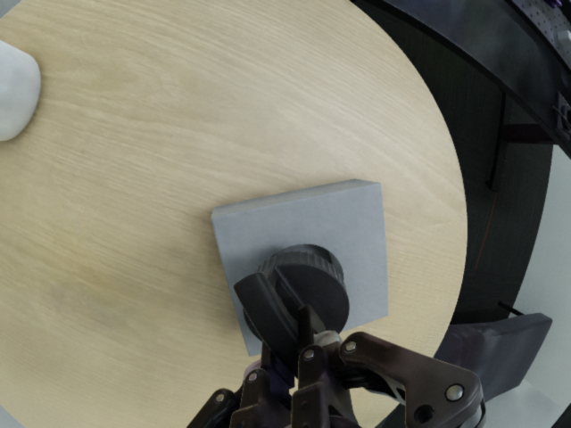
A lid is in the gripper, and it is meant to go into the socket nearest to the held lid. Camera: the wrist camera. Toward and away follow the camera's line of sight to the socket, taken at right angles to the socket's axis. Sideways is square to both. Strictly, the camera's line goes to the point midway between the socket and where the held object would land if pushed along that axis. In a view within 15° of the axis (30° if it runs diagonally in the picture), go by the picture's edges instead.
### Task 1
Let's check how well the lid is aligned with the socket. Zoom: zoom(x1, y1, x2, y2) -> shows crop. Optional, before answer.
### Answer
zoom(140, 170, 360, 390)
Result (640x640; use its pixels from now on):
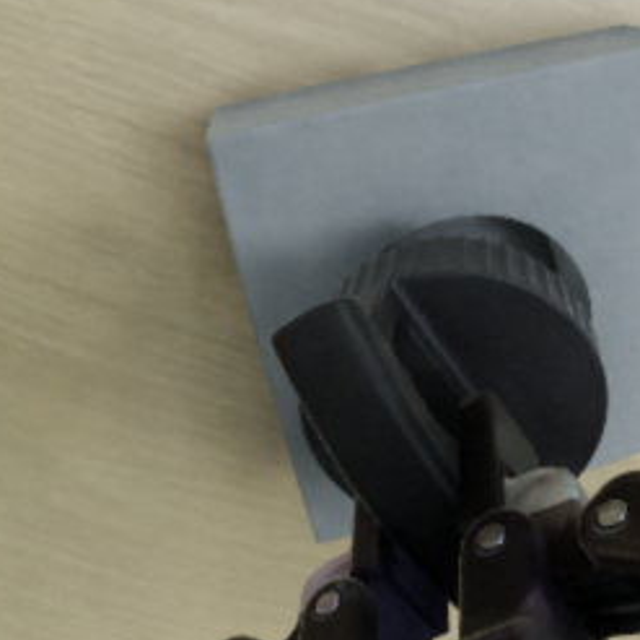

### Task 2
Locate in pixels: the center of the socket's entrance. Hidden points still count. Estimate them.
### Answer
(468, 340)

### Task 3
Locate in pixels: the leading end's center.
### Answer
(453, 368)

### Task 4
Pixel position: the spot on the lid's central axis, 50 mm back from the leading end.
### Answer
(452, 496)

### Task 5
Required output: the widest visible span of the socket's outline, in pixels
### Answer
262 px

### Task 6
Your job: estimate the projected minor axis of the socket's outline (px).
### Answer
228 px

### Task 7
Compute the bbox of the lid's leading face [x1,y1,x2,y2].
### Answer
[310, 234, 596, 483]

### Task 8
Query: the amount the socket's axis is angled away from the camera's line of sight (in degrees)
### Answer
29 degrees

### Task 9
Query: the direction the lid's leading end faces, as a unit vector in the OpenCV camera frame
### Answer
[0.04, -0.21, 0.98]

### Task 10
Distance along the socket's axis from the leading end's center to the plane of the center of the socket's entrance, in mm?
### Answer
23.6 mm

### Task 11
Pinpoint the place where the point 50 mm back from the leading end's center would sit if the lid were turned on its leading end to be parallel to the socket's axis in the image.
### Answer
(517, 486)

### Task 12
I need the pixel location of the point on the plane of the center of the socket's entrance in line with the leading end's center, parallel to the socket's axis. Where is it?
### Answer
(432, 328)

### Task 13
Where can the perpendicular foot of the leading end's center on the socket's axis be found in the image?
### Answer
(493, 380)

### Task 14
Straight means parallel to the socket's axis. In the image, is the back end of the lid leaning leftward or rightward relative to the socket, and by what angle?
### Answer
Leftward, 13°

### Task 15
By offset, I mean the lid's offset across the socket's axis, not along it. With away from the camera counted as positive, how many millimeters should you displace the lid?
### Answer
8.6 mm

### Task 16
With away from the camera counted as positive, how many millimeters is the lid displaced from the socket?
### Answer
-8.6 mm
